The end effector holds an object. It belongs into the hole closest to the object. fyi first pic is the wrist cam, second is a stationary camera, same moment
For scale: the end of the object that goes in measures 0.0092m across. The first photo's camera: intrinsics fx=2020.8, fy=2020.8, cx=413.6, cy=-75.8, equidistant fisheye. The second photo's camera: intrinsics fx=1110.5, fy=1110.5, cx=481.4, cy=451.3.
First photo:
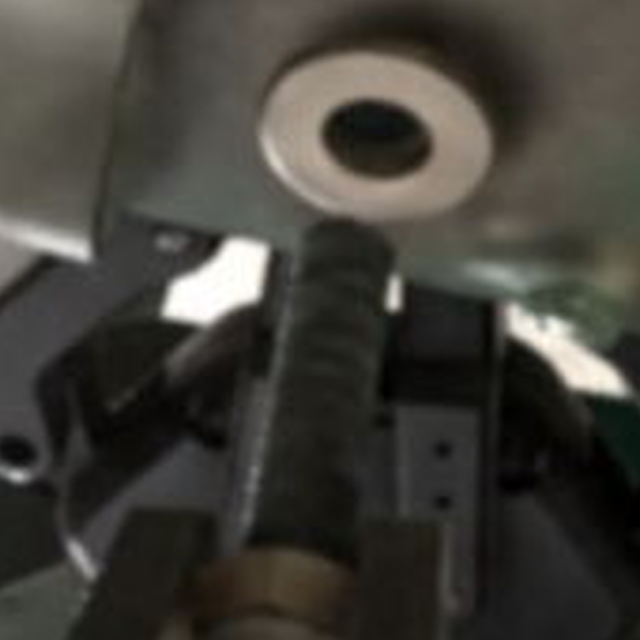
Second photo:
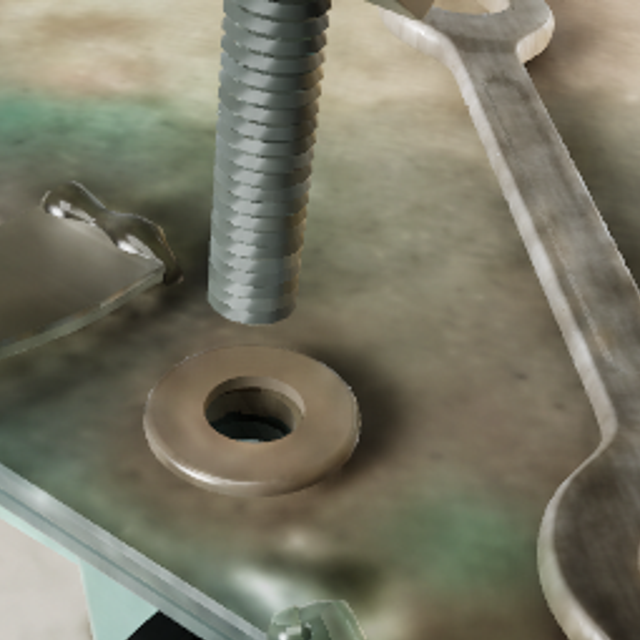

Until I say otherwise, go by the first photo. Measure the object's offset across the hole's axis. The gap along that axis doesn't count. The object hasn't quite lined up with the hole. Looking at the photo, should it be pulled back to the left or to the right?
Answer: It should be pulled back to the right.
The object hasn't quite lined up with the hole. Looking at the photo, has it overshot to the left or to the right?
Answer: It has overshot to the left.
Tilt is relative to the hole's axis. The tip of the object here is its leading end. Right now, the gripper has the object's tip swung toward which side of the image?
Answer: Left
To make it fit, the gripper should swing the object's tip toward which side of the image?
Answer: Right
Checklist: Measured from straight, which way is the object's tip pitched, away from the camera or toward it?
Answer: The tip is pitched 2° away from the camera.
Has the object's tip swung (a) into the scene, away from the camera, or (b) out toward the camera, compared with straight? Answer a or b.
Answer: a
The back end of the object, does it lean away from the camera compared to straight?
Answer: No
